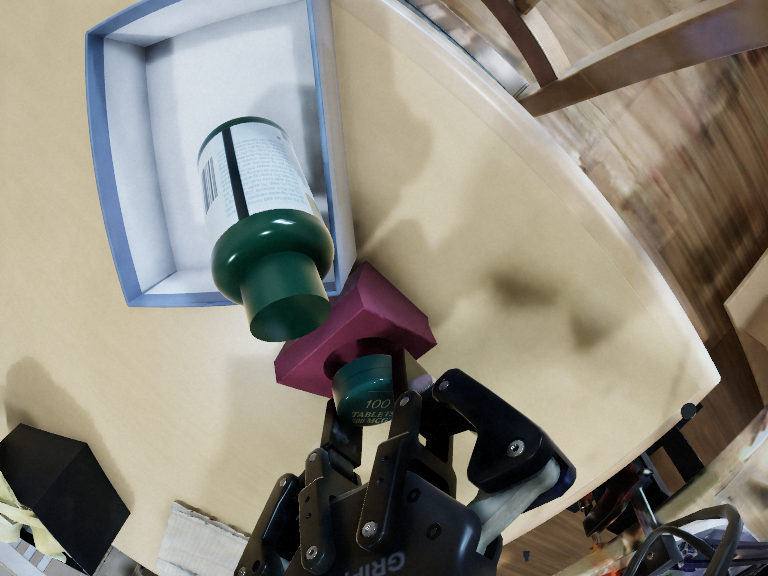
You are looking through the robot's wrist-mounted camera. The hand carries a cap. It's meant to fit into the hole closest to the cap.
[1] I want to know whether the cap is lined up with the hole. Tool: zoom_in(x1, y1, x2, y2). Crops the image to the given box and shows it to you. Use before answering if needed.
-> zoom_in(280, 280, 420, 420)
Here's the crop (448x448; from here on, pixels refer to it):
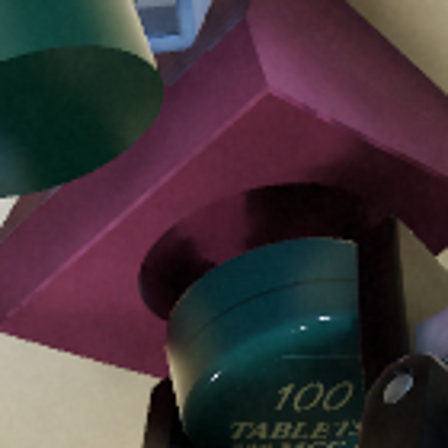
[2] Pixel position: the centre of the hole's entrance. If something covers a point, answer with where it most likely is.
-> [262, 263]
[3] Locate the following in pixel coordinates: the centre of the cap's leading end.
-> [282, 316]
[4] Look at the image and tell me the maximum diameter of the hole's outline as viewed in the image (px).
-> 251
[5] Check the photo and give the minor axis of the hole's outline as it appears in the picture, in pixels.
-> 138
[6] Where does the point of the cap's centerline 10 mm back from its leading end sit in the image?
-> [298, 365]
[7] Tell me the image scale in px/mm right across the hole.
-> 6.0
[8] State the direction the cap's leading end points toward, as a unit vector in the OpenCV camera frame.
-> [-0.28, -0.62, 0.74]
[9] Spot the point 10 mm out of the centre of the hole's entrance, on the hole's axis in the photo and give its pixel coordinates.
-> [277, 312]
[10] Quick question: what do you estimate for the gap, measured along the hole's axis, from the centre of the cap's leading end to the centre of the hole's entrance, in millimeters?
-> 11.2
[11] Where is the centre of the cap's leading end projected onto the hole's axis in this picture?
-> [279, 318]
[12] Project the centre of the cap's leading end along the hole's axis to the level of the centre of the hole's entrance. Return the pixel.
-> [266, 261]
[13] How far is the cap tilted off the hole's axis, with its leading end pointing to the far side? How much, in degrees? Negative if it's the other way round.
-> 5.0
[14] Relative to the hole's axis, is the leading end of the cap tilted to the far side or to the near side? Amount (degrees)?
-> 5.0° to the far side
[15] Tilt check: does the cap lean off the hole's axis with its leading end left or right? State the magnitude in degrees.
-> 0.8° left
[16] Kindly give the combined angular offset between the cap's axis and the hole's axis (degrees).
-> 5.1
